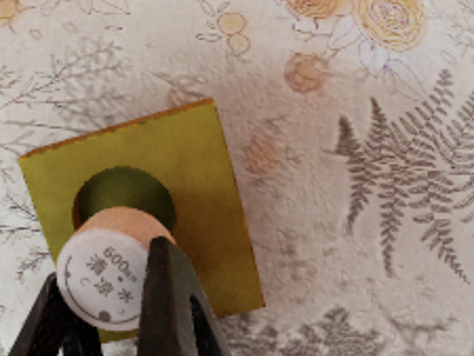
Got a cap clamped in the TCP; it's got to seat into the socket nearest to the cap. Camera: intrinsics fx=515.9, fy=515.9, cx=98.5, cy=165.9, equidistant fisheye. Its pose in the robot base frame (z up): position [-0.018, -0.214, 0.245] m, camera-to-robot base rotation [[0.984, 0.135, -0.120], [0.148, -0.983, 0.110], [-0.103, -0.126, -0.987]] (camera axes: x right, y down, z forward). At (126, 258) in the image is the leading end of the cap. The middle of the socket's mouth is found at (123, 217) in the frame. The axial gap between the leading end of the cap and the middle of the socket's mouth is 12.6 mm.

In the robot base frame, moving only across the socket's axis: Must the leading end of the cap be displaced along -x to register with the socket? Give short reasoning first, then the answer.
Move right ≈ -3.9 mm, along [0.99, -0.13, -0.05]
Move to the far side ≈ -6.4 mm, along [-0.14, -0.93, -0.34]
x: -3.9 × 0.99 + -6.4 × -0.14 = -3.0 mm
Answer: yes
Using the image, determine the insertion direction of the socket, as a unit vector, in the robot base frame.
[0.00, 0.34, -0.94]
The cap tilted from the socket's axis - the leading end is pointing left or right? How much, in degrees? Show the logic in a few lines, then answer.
Leading end at (126, 258)
10 mm back along its center line: (114, 274)
If it were straight, that would be at (122, 274)
The difference has a component of 8.1 px left
At about 4.0 px/mm, that's 8.1 / 4.0 = 2.0 mm
Its tail end leans asin(2.0 / 10) = 12° that way, so its leading end points right
Answer: 12 degrees right
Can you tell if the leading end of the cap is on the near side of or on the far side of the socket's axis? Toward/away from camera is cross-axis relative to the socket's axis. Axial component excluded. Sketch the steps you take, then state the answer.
Leading end at (126, 258), socket at (123, 217)
Gap along the axis ≈ 12.6 mm
Pushed straight in, it lands at (130, 241)
Its miss has a component of 20.8 px to the far side
Scale that way ≈ 3.25 px/mm
Offset = 20.8 / 3.25 = 6.4 mm
Answer: far side
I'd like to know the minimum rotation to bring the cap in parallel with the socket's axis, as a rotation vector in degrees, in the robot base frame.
[-3, 11, 4]
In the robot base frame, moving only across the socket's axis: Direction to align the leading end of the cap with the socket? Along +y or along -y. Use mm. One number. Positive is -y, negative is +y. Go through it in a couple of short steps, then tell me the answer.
Move right ≈ -3.9 mm, along [0.99, -0.13, -0.05]
Move to the far side ≈ -6.4 mm, along [-0.14, -0.93, -0.34]
y: -3.9 × -0.13 + -6.4 × -0.93 = 6.5 mm
Answer: -6.5
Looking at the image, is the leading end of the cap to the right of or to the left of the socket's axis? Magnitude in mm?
3.9 mm right
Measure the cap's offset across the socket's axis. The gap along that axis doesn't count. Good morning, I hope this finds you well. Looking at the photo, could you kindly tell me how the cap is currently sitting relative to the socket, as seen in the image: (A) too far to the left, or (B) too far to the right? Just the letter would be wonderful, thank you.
B
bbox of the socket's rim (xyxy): [72, 166, 175, 265]
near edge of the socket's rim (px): (137, 168)
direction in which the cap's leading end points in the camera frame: [0.36, -0.24, 0.90]
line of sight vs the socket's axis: 19 degrees
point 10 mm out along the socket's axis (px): (119, 229)
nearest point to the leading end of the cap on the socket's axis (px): (118, 233)
